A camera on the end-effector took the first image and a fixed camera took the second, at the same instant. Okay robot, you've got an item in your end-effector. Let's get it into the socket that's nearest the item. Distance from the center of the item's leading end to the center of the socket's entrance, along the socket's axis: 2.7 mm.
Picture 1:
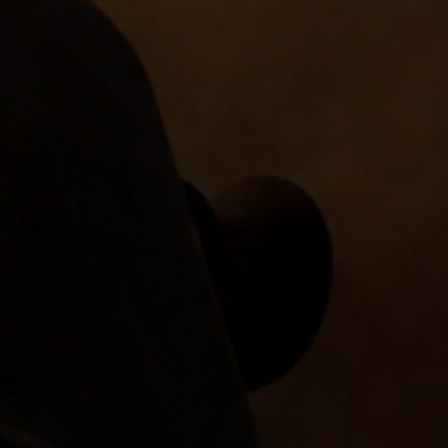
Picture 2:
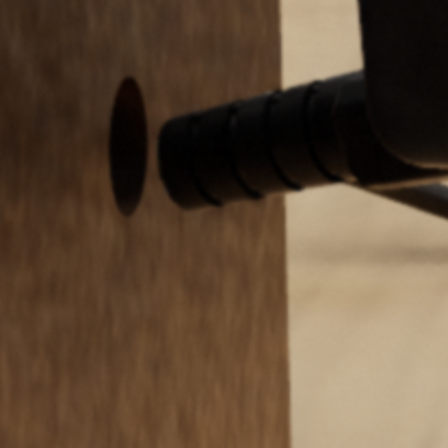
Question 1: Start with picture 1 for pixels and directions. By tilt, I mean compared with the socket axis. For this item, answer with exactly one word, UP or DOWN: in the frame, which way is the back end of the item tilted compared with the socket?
DOWN

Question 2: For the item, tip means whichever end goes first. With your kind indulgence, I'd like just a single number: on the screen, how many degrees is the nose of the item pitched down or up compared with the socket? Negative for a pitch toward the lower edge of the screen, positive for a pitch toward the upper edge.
+4.7°

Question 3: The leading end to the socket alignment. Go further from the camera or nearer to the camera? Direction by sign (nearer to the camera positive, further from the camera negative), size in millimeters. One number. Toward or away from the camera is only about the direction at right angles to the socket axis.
3

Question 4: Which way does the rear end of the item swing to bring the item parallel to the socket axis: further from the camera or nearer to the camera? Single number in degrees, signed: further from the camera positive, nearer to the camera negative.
18.0

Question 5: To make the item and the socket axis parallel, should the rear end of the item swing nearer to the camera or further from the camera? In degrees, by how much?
18.0° further
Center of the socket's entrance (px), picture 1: (248, 282)
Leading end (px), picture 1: (160, 249)
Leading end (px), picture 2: (177, 165)
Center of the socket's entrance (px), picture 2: (128, 146)
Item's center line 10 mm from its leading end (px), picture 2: (309, 135)
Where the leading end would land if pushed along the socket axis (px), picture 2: (137, 165)
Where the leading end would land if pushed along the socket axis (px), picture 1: (207, 265)

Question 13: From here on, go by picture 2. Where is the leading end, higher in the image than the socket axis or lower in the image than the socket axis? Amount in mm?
1 mm lower
